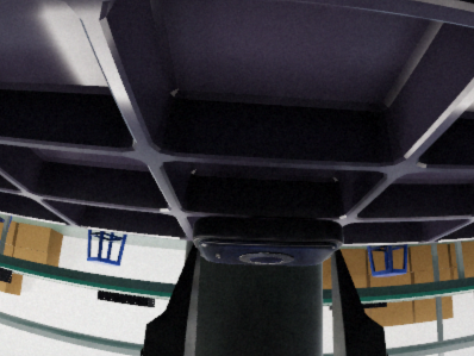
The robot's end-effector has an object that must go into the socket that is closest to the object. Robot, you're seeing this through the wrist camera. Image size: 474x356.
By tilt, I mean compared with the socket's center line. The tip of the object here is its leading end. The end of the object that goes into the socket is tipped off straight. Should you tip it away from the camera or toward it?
toward
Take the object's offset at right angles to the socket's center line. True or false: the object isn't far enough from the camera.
False
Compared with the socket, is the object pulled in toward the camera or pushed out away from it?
Pushed out
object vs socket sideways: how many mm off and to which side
0.7 mm, left
